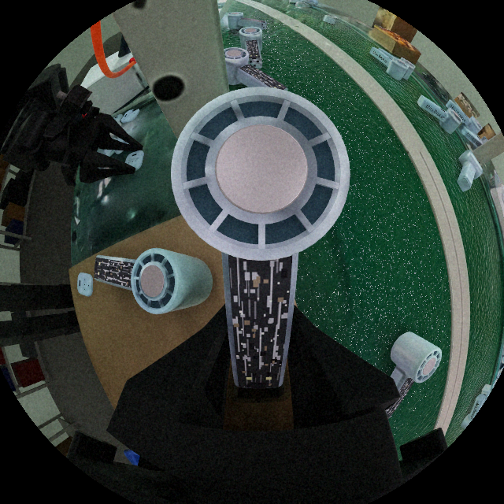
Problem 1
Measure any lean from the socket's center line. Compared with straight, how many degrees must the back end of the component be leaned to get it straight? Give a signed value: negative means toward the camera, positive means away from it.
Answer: +4°
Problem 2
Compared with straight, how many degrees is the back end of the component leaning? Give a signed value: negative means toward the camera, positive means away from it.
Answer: -4°
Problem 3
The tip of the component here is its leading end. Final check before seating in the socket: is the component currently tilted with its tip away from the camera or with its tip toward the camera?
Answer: It is tilted with its tip 4° away from the camera.
